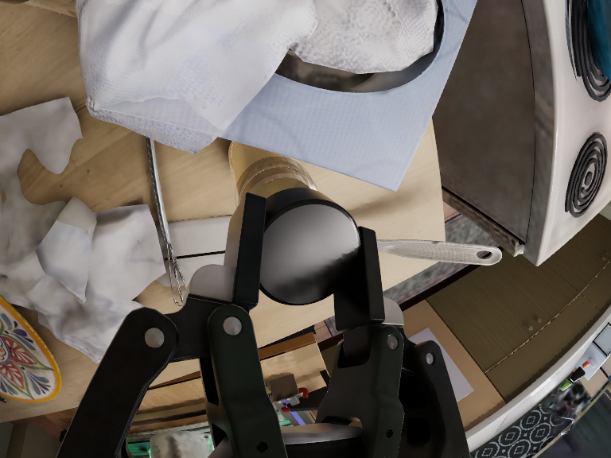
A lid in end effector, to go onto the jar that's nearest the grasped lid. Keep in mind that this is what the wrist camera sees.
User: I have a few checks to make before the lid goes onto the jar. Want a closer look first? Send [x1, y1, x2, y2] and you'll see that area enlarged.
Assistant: [150, 150, 350, 350]
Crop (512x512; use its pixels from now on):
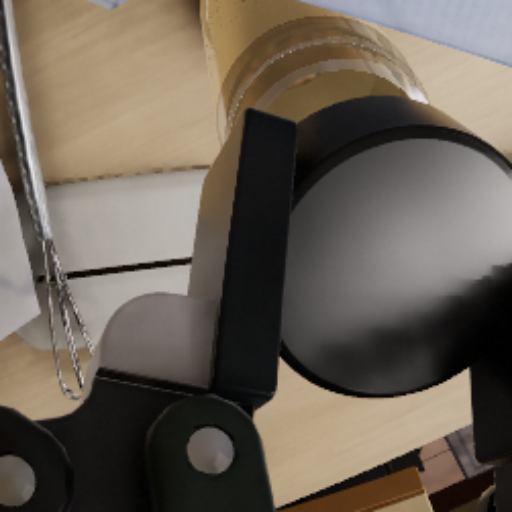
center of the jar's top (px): (339, 158)
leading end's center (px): (370, 229)
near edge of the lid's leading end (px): (314, 111)
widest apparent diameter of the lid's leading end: 272 px
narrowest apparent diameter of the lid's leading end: 238 px
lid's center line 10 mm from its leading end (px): (392, 256)
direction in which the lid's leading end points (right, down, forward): [-0.34, -0.35, 0.87]
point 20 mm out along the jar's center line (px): (365, 215)
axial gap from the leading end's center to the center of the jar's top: 21.4 mm
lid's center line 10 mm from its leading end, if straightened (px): (387, 265)
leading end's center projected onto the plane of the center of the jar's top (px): (341, 166)

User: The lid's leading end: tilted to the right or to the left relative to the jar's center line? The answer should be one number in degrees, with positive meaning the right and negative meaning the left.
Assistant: -7

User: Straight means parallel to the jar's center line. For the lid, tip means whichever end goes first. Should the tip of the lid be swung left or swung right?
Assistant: It should be swung right.

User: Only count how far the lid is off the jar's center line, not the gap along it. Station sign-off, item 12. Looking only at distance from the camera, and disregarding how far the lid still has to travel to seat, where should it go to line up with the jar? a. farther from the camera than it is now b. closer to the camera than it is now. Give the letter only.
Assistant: b

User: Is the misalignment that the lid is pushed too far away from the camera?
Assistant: Yes

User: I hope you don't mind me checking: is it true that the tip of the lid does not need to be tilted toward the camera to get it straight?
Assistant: No

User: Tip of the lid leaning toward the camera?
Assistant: No
